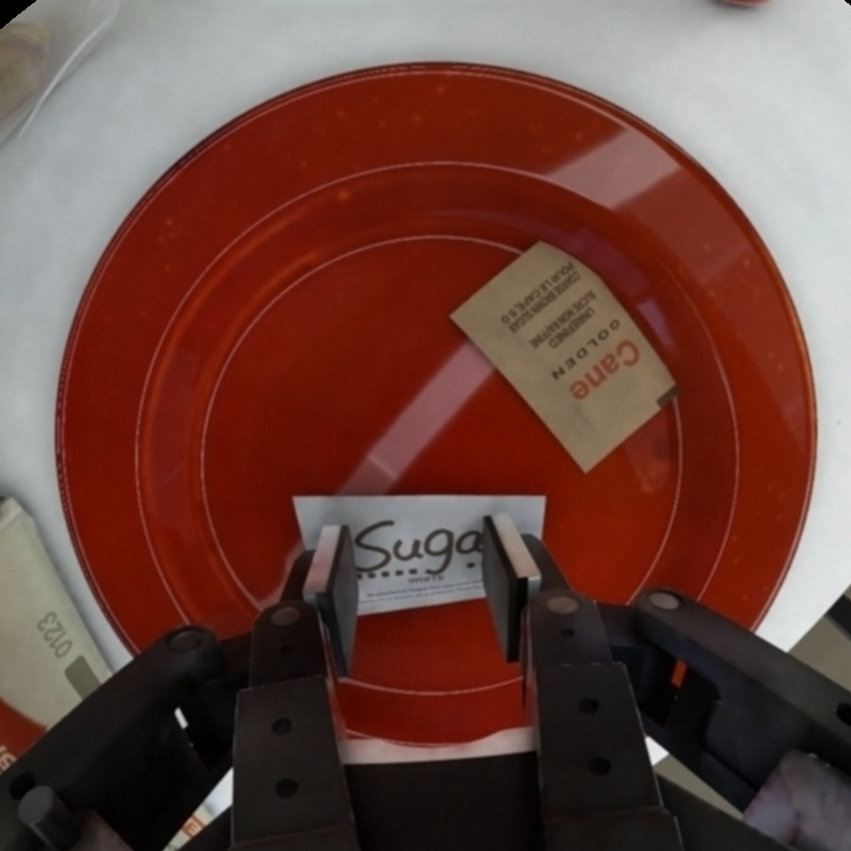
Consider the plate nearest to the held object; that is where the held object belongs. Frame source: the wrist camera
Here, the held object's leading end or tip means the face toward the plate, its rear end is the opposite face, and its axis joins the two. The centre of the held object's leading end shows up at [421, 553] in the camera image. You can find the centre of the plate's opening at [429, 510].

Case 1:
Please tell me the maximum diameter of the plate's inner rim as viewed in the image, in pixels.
733 px

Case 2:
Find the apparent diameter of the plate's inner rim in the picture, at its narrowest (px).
701 px

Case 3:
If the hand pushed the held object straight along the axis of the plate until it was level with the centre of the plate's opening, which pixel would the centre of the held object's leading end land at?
[421, 545]

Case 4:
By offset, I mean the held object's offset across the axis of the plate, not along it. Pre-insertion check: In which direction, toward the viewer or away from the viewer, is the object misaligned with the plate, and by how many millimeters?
Away from the viewer, 10.5 mm

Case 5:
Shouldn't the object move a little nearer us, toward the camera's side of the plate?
Yes

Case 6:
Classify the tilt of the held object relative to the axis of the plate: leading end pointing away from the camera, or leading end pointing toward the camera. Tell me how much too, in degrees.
Toward, 12°

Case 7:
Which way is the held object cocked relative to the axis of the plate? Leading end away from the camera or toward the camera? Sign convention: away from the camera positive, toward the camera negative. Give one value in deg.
-12
